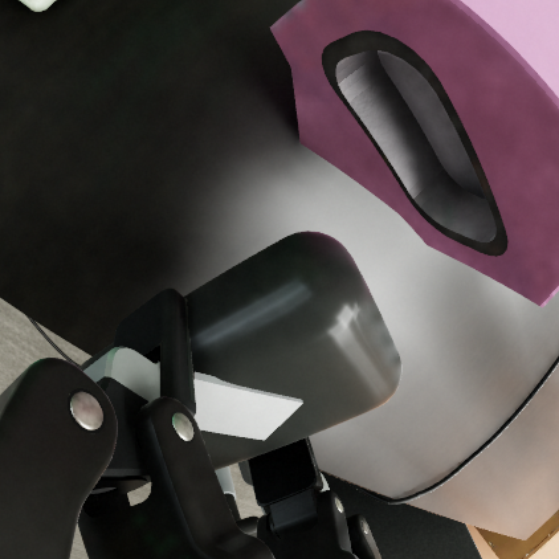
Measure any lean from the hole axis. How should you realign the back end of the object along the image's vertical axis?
Tilt it down
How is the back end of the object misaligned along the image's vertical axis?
Tilted up
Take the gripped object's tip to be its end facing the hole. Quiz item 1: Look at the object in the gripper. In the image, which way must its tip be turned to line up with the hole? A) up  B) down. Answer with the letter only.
A
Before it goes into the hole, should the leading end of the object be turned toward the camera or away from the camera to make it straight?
away
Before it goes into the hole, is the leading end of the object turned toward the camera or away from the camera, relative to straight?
toward
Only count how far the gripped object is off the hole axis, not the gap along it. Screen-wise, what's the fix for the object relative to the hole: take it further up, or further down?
Take it further up on the screen.
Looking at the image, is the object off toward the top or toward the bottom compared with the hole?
It's off toward the bottom of the image.
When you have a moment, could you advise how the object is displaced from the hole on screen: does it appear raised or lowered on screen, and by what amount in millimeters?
Lowered, 20.5 mm
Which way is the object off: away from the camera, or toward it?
away
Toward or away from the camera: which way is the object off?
Away from the camera
